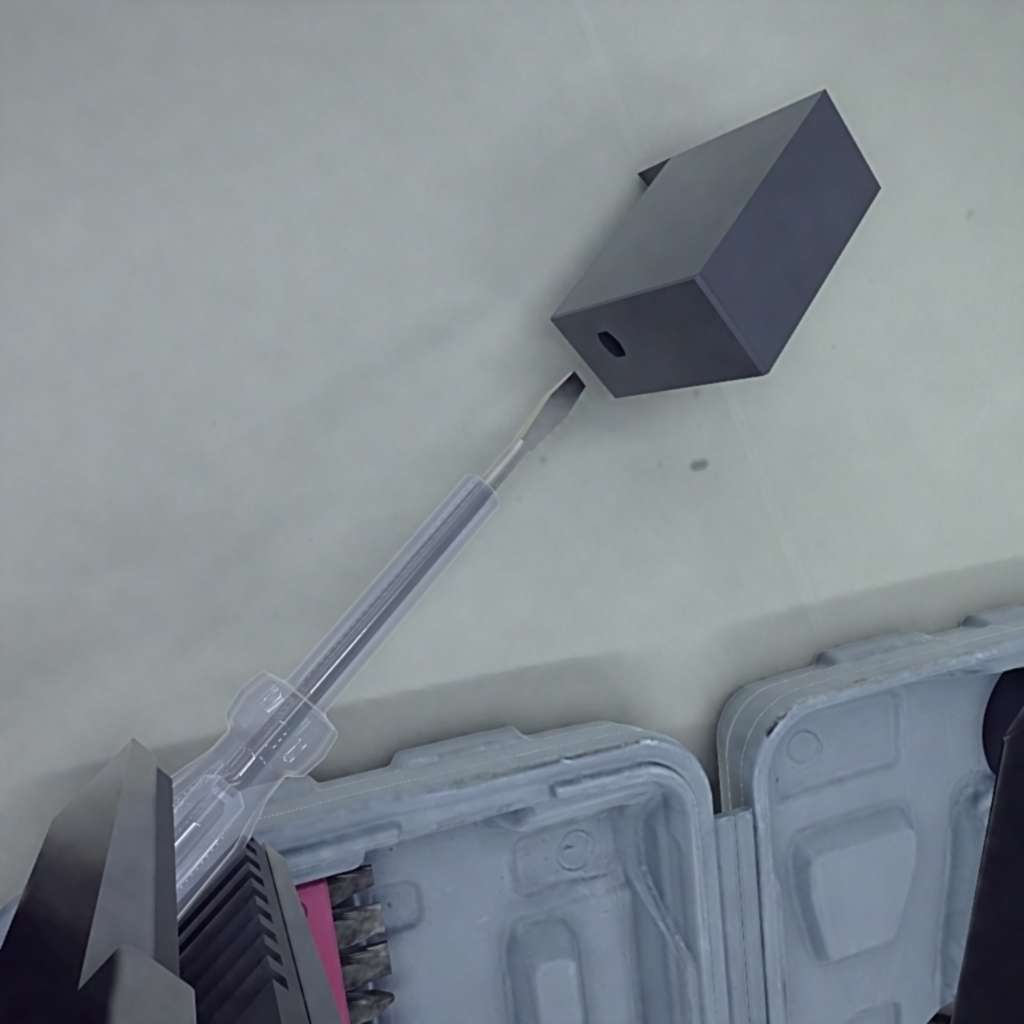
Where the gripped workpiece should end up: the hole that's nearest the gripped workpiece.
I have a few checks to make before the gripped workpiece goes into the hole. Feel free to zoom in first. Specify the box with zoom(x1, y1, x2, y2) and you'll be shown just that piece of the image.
zoom(410, 260, 690, 540)
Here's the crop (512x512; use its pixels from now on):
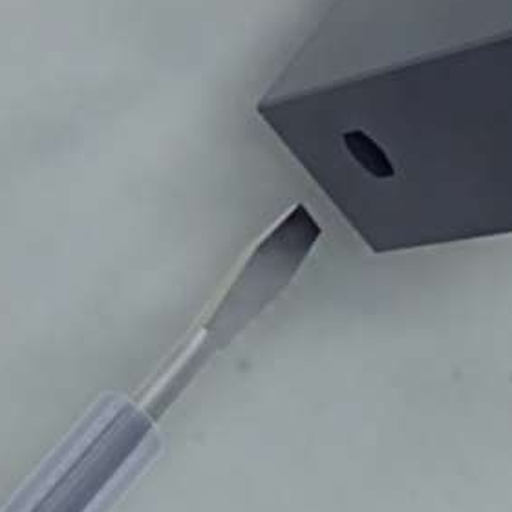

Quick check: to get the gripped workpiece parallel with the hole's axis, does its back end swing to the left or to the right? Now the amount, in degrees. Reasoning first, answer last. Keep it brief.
Leading end at [309, 216]
20 mm back along its center line: [158, 392]
If it were straight, that would be at [176, 403]
The difference has a component of 20.9 px to the left
At about 13.12 px/mm, that's 20.9 / 13.12 = 1.6 mm
Its back end leans asin(1.6 / 20) = 5° that way, so its leading end points to the right
Answer: right, 5°

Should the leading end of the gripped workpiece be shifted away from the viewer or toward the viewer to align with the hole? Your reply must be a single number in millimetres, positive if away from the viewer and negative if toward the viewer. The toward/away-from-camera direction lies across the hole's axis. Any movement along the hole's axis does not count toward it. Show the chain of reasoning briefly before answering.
Leading end at [309, 216], hole at [368, 154]
Gap along the axis ≈ 6.5 mm
Pushed straight in, it lands at [349, 160]
Its miss has a component of 16.0 px away from the viewer
Scale that way ≈ 6.88 px/mm
Offset = 16.0 / 6.88 = 2.3 mm
Answer: -2.3

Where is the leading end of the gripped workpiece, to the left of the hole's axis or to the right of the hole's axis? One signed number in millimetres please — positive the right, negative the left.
-1.0

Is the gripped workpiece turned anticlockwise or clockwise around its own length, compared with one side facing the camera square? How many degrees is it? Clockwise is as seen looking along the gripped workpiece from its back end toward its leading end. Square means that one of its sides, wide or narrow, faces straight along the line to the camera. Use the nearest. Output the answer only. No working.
clockwise, 24°

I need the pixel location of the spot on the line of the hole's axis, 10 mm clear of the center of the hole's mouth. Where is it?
[305, 243]

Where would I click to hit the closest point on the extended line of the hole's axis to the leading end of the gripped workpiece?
[328, 211]
